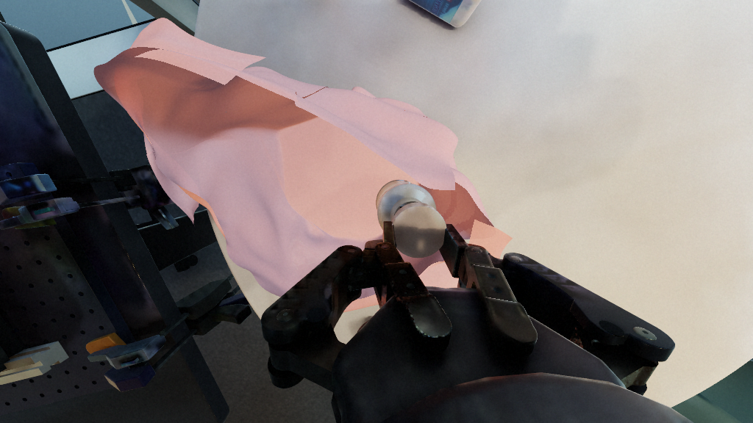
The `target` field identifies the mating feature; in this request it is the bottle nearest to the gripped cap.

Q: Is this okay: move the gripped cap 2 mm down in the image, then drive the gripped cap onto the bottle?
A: No. That move goes the wrong way. Tilt the gripped cap's rear end 5° right, pivoting on its leading end. Move the gripped cap 2 mm up in the image. Then guide it straight on.

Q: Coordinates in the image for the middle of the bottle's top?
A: (411, 219)

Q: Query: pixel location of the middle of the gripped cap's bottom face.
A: (416, 227)

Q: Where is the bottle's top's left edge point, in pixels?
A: (393, 219)

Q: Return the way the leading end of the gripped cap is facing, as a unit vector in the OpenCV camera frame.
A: [0.05, -0.22, 0.97]

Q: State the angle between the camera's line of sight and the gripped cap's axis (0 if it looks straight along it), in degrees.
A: 18°

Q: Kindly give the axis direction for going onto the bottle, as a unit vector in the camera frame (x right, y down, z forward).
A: [-0.04, -0.20, 0.98]

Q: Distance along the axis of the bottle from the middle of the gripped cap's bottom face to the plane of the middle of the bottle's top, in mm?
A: Can't tell exactly at this size: roughly 0 to 18 mm. A closer look would settle it.

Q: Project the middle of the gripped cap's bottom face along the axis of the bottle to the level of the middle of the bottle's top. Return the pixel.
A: (412, 222)
